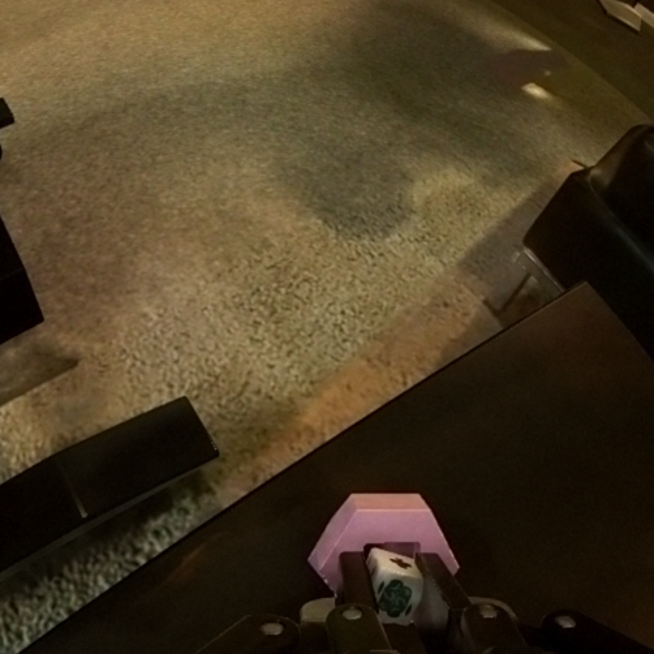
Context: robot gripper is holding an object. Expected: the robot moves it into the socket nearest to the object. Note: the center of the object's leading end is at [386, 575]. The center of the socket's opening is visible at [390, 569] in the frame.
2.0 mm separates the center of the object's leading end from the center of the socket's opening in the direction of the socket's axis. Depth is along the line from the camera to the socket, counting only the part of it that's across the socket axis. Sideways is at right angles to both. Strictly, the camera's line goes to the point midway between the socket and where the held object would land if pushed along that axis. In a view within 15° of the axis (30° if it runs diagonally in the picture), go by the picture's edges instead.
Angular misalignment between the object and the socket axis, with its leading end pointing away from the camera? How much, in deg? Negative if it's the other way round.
-1
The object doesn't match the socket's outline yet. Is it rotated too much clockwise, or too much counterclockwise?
It's rotated too much clockwise.
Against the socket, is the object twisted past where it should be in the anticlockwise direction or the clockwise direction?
clockwise
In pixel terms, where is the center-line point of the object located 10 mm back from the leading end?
[390, 589]
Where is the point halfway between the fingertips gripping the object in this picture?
[387, 581]
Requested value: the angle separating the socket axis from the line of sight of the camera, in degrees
25
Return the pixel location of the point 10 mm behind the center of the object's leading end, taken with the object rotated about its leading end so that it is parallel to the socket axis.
[391, 589]
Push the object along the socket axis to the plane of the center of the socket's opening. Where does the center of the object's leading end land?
[385, 572]
